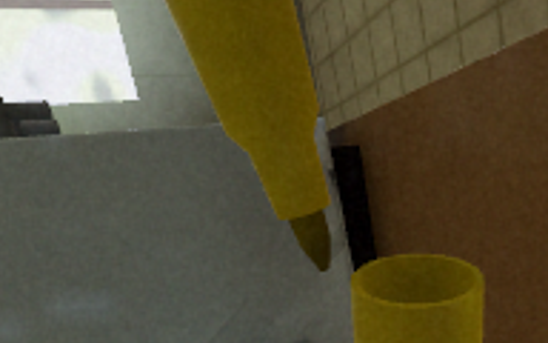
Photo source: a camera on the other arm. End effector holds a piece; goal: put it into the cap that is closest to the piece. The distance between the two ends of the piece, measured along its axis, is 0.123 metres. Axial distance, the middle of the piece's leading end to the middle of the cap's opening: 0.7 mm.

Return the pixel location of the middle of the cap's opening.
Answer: (417, 278)
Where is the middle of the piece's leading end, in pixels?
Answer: (324, 269)
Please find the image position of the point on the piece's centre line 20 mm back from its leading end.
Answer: (246, 44)
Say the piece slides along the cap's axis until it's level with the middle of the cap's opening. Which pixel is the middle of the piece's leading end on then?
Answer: (325, 276)
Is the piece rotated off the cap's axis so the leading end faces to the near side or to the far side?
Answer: near side
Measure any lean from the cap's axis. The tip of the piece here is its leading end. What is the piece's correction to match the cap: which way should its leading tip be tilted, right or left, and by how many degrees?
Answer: Left, 13 degrees
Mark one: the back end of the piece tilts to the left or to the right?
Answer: left
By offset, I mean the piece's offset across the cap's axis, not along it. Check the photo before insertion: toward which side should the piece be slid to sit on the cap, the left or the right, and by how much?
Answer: The right, 9.0 mm
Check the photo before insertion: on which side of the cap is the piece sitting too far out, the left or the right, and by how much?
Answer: The left, 9.0 mm
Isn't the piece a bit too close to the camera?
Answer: No
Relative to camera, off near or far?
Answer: Far
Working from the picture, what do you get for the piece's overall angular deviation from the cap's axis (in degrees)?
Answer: 14 degrees
